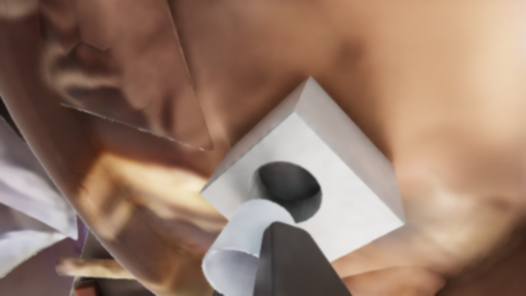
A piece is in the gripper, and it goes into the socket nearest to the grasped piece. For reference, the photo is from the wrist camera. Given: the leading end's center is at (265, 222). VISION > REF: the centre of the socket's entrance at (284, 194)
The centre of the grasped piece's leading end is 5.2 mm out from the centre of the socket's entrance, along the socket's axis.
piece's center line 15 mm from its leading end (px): (249, 264)
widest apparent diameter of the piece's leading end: 63 px
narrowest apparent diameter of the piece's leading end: 43 px
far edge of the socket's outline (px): (274, 221)
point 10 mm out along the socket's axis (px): (277, 215)
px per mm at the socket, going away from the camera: 2.8
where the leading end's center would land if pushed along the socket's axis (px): (269, 211)
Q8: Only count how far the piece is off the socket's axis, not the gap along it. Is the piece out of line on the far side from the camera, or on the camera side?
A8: On the far side from the camera, 8.1 mm.
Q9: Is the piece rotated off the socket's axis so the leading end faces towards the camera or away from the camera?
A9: towards
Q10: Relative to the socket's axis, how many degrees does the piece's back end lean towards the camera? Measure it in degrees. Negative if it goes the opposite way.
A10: -5
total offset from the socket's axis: 8.4 mm
